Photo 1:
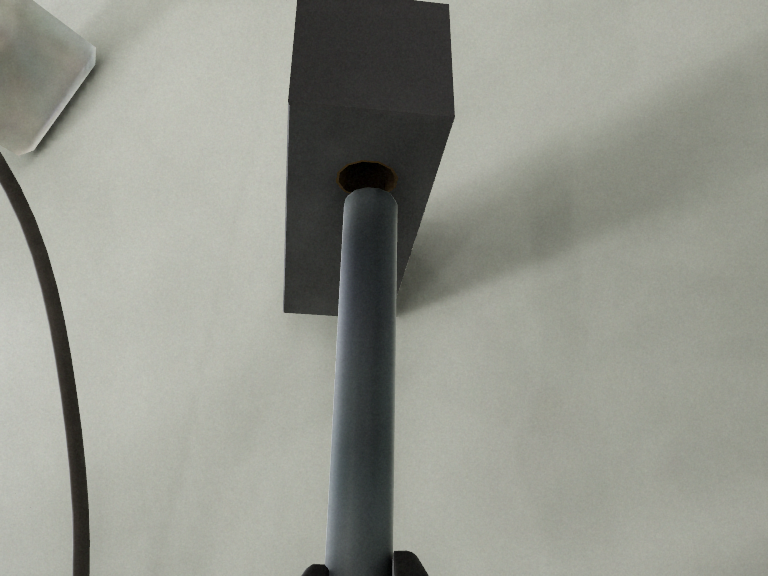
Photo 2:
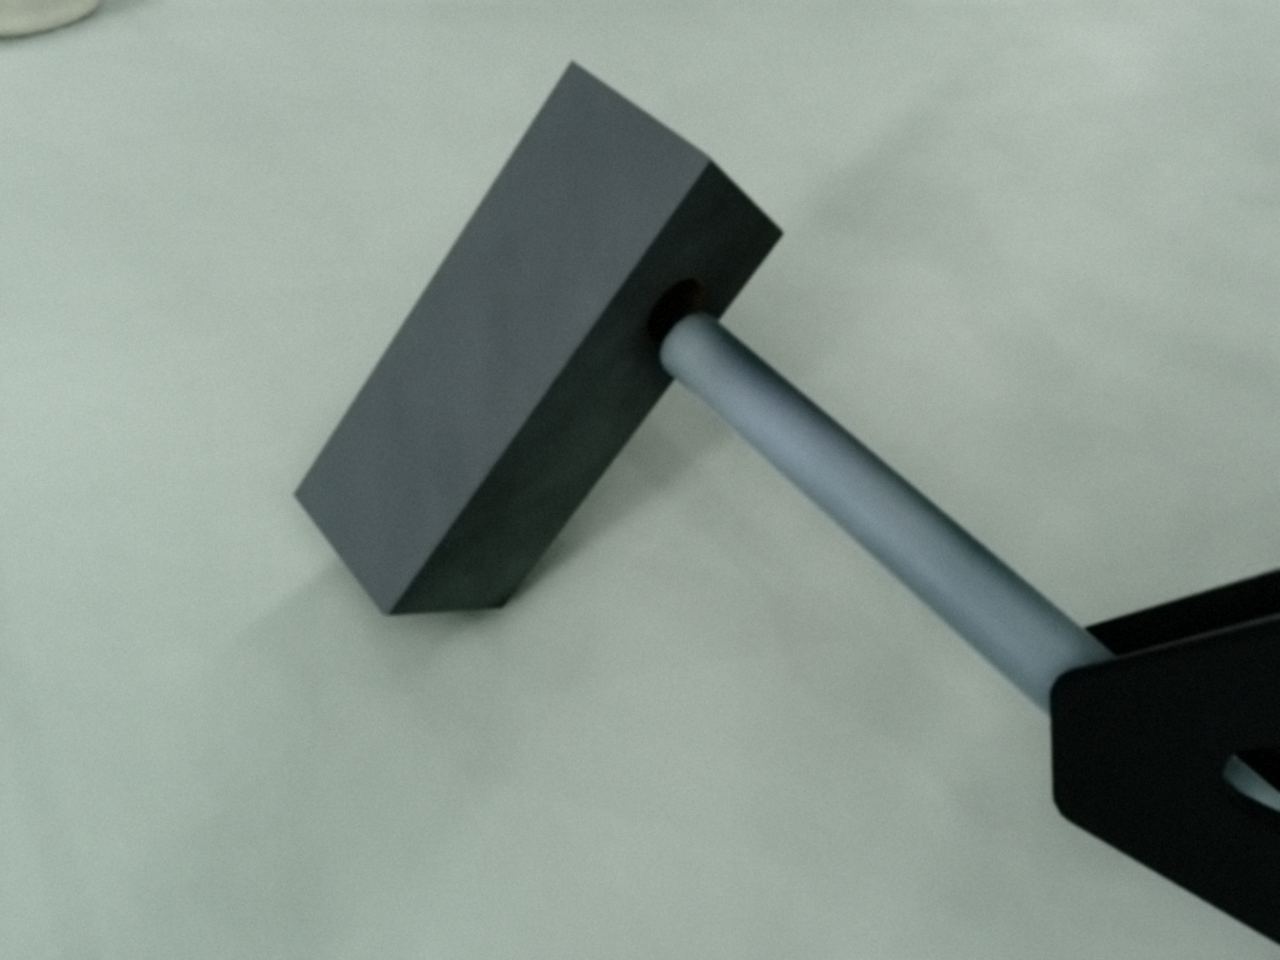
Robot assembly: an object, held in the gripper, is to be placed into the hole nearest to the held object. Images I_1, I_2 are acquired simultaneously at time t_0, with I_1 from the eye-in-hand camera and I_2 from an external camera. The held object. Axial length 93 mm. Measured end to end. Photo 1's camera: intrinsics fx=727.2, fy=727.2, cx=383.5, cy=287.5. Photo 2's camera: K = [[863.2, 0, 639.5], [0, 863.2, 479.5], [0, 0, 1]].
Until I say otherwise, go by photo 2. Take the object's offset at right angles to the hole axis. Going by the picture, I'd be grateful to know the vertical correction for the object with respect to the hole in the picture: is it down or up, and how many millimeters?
Up, 2.1 mm
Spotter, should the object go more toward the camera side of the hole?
Yes
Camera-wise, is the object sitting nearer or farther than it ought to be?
farther
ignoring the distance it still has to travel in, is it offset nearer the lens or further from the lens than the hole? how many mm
further from the lens, 1.2 mm
